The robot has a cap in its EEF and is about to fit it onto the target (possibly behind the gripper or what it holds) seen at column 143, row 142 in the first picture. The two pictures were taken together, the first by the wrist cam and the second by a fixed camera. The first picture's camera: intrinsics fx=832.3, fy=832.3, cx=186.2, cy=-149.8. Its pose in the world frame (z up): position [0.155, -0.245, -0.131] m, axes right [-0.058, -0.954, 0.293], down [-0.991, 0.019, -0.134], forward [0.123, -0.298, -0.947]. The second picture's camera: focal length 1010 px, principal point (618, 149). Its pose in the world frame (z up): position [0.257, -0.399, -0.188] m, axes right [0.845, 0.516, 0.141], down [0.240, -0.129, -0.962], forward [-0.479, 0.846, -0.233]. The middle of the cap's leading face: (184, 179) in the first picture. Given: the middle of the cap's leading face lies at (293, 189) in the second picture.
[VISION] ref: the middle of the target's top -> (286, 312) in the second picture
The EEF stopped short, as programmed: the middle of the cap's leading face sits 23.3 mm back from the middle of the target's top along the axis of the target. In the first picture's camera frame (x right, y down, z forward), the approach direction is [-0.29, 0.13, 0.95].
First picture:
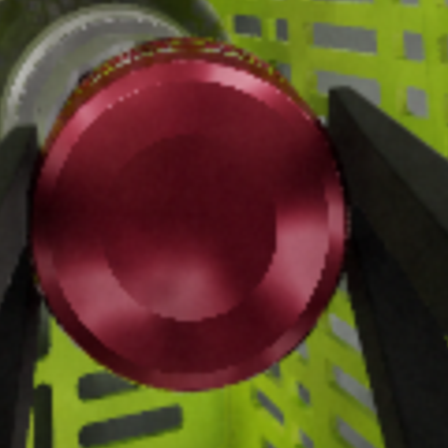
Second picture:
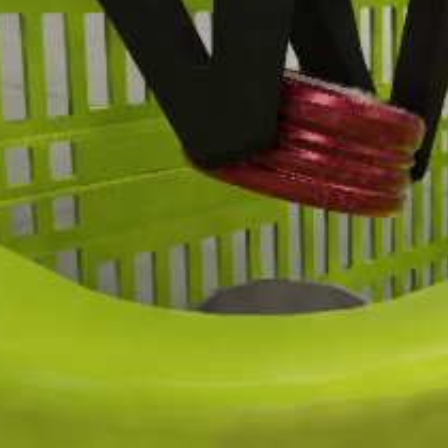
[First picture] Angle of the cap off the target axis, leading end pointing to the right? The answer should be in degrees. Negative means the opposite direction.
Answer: +15

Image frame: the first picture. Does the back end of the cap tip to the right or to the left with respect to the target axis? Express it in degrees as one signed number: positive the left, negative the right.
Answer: +15

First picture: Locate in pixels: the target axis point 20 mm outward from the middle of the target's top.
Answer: (178, 170)

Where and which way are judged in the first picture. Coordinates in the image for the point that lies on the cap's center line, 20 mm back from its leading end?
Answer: (190, 226)

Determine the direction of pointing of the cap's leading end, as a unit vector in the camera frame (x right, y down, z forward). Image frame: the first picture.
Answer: [-0.04, 0.12, 0.99]

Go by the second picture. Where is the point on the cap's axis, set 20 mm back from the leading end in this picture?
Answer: (324, 80)

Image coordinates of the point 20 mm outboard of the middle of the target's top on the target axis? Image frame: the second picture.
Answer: (293, 208)

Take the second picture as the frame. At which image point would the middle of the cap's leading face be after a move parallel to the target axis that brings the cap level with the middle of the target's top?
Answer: (285, 311)

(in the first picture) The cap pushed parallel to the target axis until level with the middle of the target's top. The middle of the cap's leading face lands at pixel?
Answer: (143, 145)

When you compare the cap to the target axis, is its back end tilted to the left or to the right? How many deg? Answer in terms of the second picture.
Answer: right, 11 degrees

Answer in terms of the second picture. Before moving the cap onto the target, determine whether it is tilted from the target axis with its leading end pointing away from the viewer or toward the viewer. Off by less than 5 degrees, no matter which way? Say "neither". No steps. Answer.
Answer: toward
